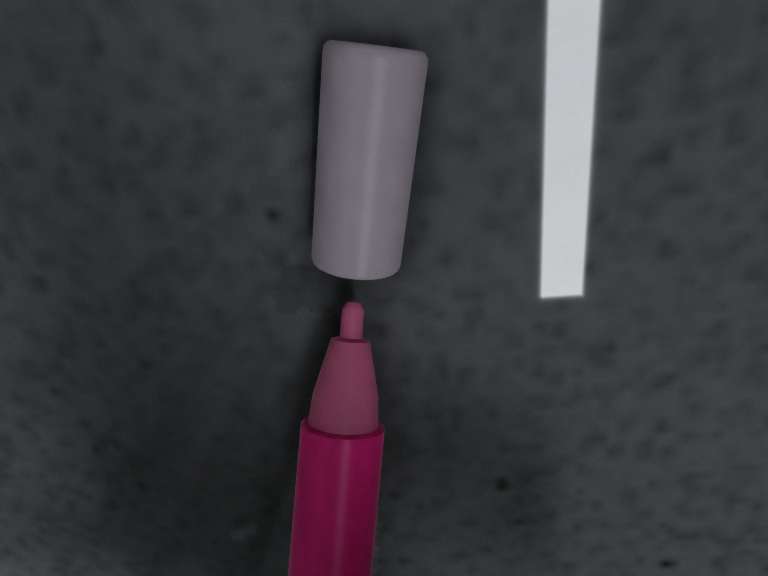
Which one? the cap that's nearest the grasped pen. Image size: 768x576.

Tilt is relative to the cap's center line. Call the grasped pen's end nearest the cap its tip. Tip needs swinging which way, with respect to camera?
Toward the camera.

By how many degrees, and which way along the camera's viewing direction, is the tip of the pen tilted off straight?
23° away from the camera

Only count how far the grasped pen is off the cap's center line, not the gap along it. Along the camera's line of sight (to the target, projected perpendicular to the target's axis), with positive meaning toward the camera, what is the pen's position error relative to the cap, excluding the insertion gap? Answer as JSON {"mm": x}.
{"mm": 2.2}

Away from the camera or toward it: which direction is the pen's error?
Toward the camera.
